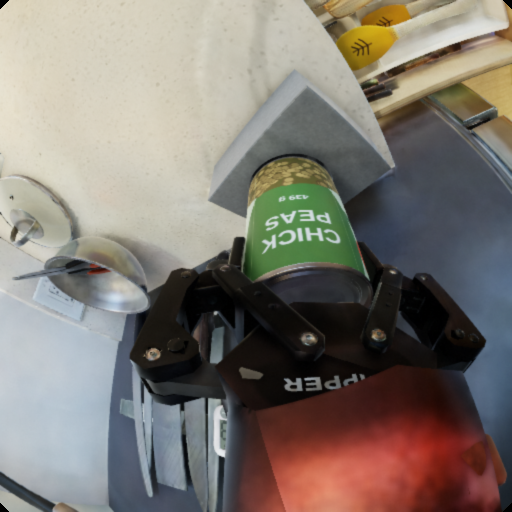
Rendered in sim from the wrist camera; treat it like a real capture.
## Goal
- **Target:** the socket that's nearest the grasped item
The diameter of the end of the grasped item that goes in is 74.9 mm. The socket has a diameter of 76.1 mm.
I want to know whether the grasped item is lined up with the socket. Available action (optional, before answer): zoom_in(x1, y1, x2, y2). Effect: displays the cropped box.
zoom_in(110, 80, 400, 370)
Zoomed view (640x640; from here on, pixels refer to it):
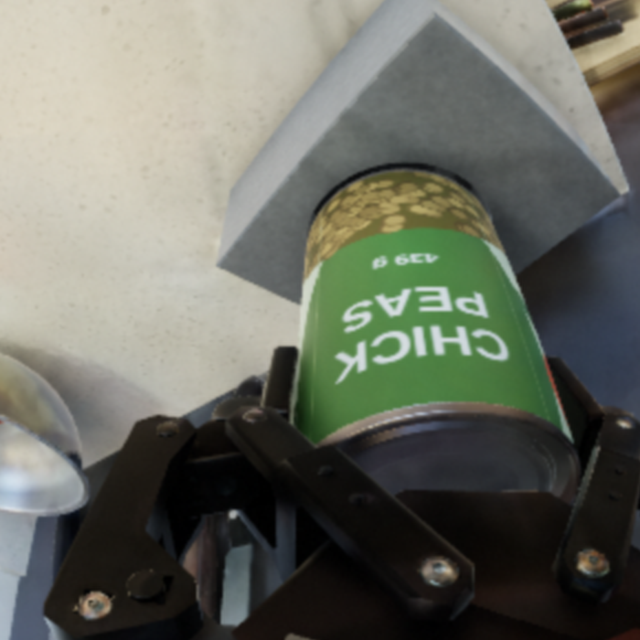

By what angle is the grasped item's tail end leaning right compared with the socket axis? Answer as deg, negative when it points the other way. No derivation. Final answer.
0

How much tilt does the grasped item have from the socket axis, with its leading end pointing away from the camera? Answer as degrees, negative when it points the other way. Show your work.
Leading end at (401, 253)
50 mm back along its center line: (414, 339)
If it were straight, that would be at (418, 353)
The difference has a component of 12.6 px closer to the camera
At about 1.89 px/mm, that's 12.6 / 1.89 = 6.7 mm
Its tail end leans asin(6.7 / 50) = 8° that way, so its leading end points farther from the camera
Answer: 8

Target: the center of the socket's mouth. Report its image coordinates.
(400, 242)

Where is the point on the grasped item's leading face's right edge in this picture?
(494, 240)

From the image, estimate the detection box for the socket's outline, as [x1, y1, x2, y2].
[306, 163, 492, 306]

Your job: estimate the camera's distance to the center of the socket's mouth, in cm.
22.1 cm

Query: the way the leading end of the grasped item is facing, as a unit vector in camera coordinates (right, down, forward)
[0.02, -0.74, 0.67]

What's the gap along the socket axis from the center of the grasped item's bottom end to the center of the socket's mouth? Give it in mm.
7.3 mm

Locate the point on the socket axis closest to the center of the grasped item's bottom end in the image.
(402, 254)

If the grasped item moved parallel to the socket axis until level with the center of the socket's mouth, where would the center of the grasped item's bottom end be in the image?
(399, 242)
